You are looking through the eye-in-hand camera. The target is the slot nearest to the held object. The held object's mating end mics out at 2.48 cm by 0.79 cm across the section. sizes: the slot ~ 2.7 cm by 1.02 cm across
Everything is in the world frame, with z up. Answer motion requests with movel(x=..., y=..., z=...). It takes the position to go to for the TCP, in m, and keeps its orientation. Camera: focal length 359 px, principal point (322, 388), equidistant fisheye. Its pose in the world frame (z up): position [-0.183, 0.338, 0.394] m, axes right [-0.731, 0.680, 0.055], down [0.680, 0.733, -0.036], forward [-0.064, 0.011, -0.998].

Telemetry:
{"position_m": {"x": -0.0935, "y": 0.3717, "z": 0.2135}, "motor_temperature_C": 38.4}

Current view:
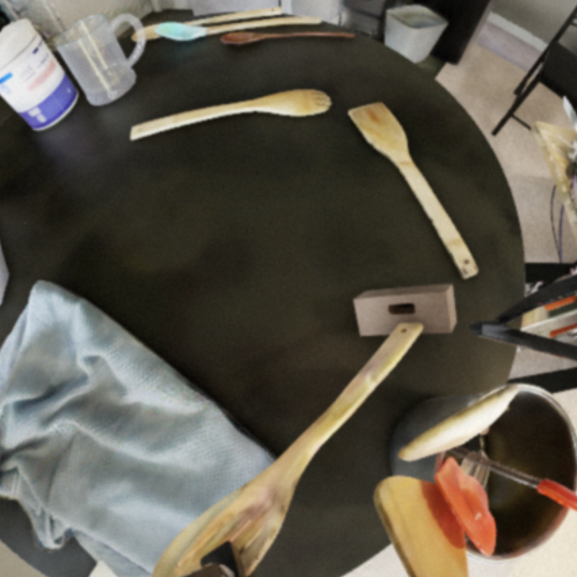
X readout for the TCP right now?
-0.0935
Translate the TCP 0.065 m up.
movel(x=-0.0935, y=0.3717, z=0.2785)
